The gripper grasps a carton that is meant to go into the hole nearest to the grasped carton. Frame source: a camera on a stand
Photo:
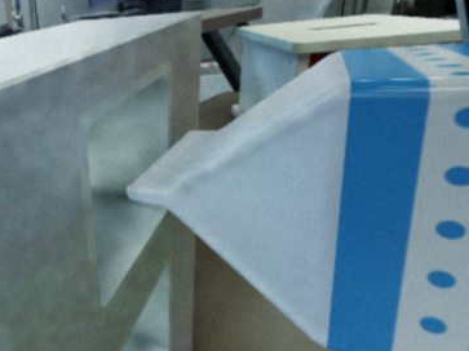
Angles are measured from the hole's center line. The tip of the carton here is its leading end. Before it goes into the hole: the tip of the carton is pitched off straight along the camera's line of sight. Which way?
Away from the lens
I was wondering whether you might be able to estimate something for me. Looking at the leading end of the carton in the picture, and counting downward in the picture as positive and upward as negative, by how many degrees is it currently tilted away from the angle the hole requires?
+3°
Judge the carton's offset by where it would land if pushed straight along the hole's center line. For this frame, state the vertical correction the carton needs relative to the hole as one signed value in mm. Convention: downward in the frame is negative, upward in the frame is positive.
-5.7 mm
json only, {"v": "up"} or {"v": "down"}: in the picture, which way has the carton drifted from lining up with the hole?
{"v": "up"}
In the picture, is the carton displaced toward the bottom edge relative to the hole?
No
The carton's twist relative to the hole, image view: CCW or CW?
CW
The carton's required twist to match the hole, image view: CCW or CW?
CCW
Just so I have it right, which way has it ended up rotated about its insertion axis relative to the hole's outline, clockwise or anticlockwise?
Clockwise
